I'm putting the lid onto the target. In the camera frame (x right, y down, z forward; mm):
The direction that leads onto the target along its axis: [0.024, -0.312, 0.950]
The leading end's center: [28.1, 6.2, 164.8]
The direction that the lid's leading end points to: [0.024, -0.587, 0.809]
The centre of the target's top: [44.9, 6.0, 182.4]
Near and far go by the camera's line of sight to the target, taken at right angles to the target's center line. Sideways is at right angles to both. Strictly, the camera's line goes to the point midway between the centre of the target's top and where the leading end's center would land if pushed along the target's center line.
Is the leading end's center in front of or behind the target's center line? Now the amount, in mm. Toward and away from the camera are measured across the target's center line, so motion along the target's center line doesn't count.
13 mm in front

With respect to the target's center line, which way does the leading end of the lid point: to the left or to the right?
right

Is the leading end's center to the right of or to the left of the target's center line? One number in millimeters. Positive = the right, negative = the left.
-12

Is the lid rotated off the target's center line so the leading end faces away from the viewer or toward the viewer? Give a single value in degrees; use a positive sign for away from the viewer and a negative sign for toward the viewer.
-16
